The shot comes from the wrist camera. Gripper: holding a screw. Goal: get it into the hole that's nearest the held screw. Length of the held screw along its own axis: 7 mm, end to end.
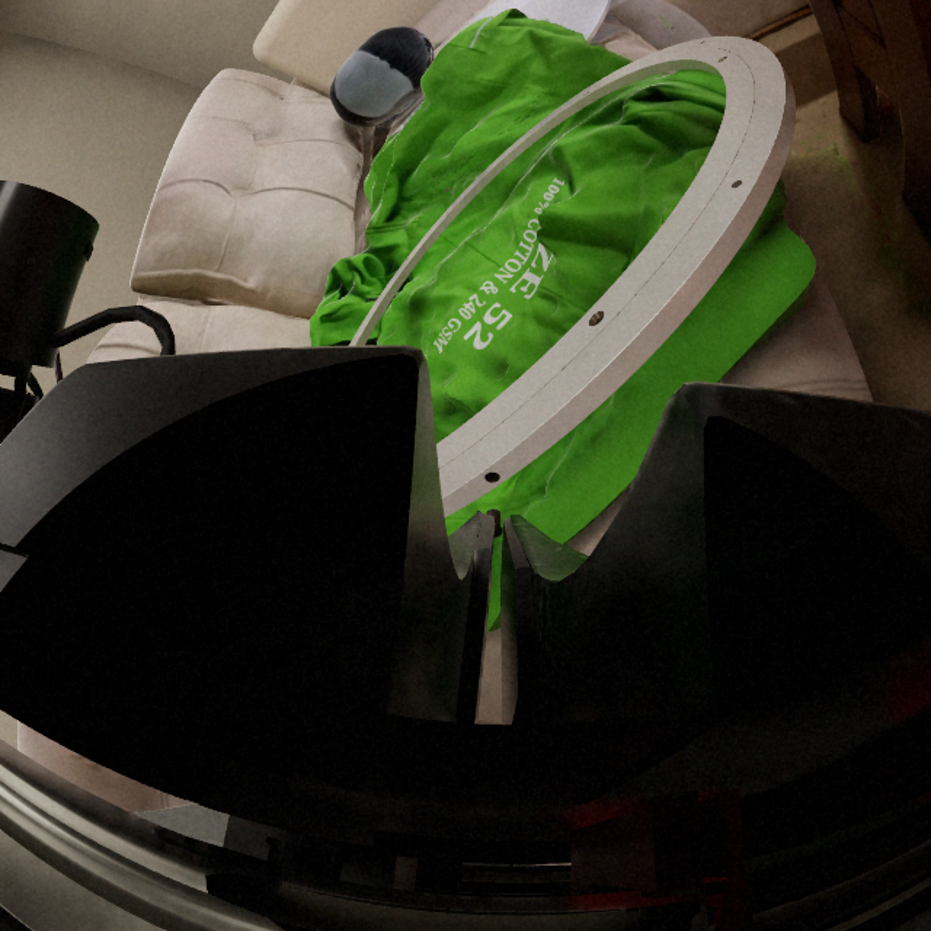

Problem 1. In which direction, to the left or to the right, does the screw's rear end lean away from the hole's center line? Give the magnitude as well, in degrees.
Hard to tell from this view: probably between 7° left and 25° right. I'd look again from closer, or from another side.
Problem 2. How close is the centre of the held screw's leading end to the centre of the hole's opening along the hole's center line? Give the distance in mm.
8.4 mm
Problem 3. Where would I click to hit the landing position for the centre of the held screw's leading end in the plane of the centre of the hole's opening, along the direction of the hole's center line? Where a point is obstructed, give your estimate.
(492, 491)
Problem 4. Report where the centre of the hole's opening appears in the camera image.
(492, 477)
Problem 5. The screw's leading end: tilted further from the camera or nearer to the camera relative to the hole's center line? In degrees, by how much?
Unclear from this view: somewhere between 20° nearer and 12° further. I'd look again from closer, or from another side.
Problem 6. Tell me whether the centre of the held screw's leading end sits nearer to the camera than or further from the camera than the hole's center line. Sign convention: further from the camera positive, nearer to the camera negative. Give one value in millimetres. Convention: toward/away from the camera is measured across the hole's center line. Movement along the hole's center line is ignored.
6.1
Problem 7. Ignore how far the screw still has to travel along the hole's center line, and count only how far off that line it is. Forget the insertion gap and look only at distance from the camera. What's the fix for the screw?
Move it toward the camera.
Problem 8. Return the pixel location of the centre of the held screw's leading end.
(493, 513)
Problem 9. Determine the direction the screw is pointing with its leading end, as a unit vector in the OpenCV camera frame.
[0.02, -0.75, 0.66]
